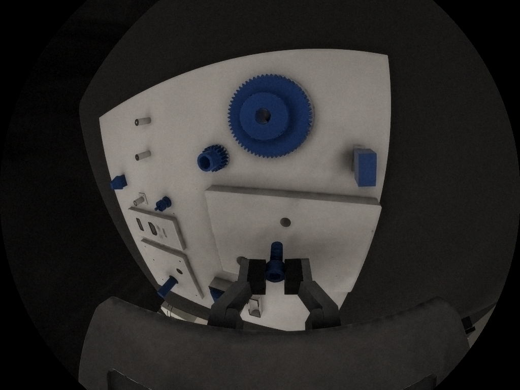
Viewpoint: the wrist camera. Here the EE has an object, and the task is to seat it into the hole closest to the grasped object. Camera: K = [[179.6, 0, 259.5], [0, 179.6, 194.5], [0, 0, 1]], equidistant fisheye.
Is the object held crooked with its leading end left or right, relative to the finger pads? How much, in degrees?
3° right
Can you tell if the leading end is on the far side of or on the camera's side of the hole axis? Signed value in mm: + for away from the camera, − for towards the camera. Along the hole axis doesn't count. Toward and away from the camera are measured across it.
3
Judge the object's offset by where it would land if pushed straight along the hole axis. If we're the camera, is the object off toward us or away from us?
away from us
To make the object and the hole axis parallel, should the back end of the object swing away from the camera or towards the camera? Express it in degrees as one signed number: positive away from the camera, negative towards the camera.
3
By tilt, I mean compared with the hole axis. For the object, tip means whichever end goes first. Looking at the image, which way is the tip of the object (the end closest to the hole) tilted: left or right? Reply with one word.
left
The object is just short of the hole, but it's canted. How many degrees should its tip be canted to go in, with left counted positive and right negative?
-11°
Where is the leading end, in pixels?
[277, 245]
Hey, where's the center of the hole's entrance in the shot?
[285, 222]
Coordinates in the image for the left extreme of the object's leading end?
[271, 243]
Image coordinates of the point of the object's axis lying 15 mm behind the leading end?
[275, 260]
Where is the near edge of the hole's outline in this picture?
[287, 218]
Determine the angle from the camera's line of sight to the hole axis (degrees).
35
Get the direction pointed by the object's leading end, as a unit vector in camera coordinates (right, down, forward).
[0.12, -0.42, 0.90]
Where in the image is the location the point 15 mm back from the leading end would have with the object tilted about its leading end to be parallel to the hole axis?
[271, 259]
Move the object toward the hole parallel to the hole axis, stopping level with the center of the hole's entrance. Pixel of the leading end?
[284, 225]
